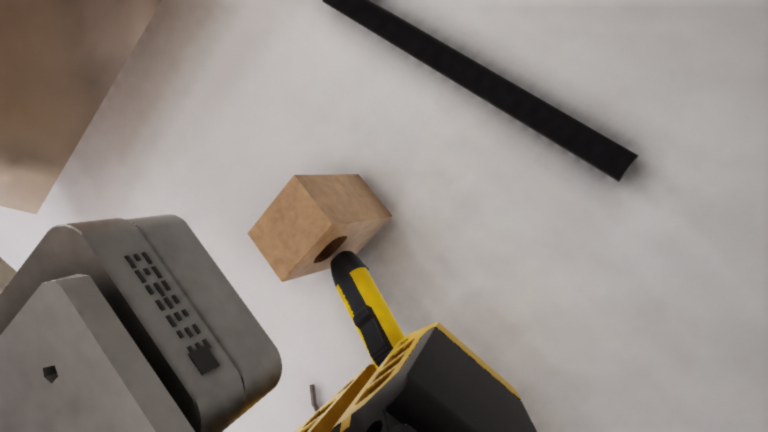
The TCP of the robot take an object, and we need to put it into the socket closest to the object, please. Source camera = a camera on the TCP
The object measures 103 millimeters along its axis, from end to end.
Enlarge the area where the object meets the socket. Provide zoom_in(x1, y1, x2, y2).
zoom_in(260, 190, 420, 350)
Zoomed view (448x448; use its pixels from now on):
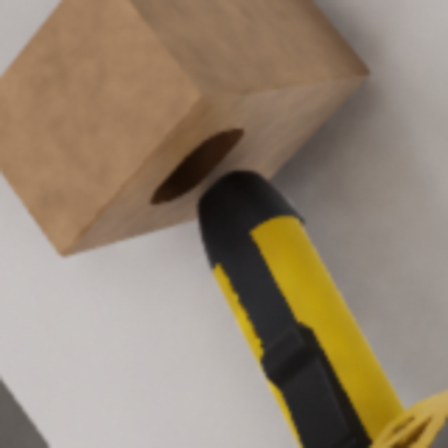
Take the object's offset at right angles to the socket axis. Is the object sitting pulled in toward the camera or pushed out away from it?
Pushed out away from the camera, 9.8 mm.
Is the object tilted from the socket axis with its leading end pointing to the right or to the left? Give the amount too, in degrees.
8° right
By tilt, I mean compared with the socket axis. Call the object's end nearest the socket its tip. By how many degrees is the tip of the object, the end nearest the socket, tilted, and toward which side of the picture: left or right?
8° to the right
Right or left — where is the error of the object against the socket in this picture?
Right
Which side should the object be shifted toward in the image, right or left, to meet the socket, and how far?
Left, 1.5 mm
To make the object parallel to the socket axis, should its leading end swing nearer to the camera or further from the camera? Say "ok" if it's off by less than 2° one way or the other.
nearer
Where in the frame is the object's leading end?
(226,187)
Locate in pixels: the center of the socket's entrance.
(197,166)
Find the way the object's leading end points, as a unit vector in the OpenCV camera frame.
[-0.46, -0.76, 0.46]
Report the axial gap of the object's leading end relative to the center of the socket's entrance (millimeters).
2.2
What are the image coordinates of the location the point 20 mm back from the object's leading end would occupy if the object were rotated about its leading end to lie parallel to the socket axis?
(311,299)
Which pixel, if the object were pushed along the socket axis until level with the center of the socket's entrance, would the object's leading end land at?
(218,175)
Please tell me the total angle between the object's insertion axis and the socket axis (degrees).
13
